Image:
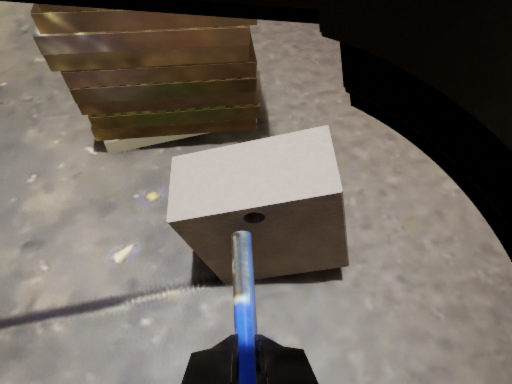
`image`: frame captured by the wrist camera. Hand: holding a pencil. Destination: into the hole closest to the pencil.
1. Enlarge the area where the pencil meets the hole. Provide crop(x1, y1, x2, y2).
crop(160, 180, 300, 320)
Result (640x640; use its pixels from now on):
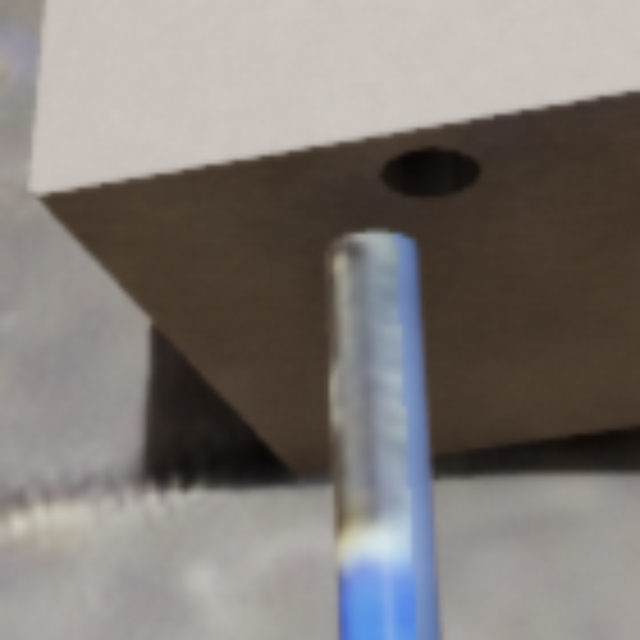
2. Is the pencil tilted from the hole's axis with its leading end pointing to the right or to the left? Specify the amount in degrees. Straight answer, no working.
left, 0.5°
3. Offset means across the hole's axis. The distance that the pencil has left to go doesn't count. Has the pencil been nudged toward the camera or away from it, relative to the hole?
Away from it
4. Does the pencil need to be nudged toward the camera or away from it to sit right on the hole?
Toward it
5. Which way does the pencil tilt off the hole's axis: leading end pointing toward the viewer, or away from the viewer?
toward
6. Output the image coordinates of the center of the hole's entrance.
(430, 173)
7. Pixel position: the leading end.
(371, 250)
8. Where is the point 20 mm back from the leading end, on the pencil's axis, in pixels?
(382, 465)
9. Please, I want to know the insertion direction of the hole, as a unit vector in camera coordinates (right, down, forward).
[-0.06, -0.83, 0.55]
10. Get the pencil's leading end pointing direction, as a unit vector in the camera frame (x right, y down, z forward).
[-0.06, -0.86, 0.51]
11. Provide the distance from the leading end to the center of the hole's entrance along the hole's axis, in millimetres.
5.2 mm
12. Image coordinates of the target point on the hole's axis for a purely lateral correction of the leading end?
(433, 223)
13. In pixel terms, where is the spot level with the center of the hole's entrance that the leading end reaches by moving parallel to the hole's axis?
(369, 201)
